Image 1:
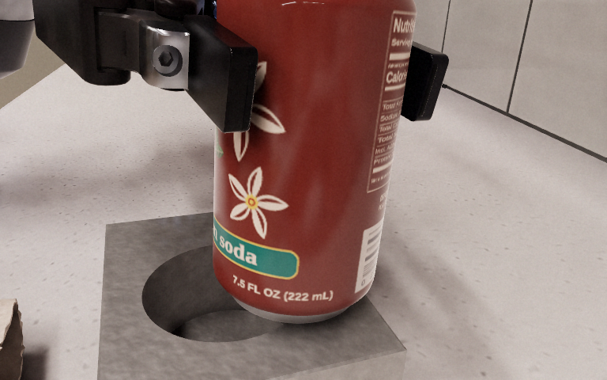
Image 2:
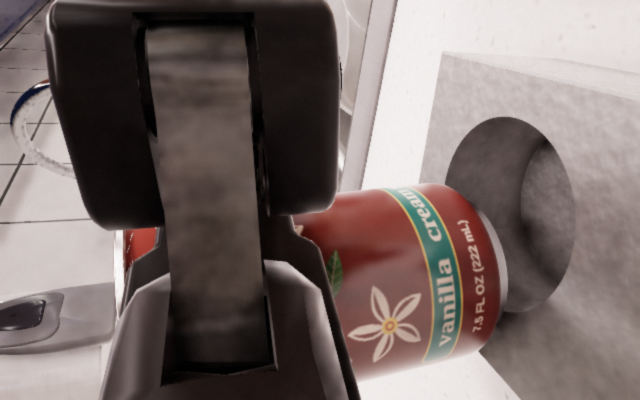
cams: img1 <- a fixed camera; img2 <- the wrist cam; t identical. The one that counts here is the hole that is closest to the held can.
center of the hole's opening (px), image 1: (226, 285)
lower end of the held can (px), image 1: (292, 284)
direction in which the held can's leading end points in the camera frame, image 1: [-0.08, 0.93, 0.37]
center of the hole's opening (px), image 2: (496, 214)
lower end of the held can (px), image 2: (461, 264)
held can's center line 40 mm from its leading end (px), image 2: (353, 283)
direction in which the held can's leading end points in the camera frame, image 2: [0.94, -0.10, 0.31]
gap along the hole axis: 2 mm
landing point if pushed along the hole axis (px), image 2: (466, 263)
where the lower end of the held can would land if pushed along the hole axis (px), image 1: (292, 288)

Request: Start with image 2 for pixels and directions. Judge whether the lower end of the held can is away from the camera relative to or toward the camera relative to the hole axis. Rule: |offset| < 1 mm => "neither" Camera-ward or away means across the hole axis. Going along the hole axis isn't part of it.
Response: away

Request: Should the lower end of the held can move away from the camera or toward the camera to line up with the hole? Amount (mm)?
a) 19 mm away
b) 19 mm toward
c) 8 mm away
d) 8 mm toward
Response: b

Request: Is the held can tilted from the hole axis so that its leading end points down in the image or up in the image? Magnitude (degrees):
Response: up, 4°

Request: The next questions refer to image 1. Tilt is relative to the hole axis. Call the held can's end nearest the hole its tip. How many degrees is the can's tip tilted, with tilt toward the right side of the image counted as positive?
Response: -3°

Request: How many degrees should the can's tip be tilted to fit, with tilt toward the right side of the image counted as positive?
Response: 3°

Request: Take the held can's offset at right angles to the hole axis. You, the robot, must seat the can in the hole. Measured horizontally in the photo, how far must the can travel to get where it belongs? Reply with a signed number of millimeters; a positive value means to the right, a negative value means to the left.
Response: -24 mm

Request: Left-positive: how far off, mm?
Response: -24 mm
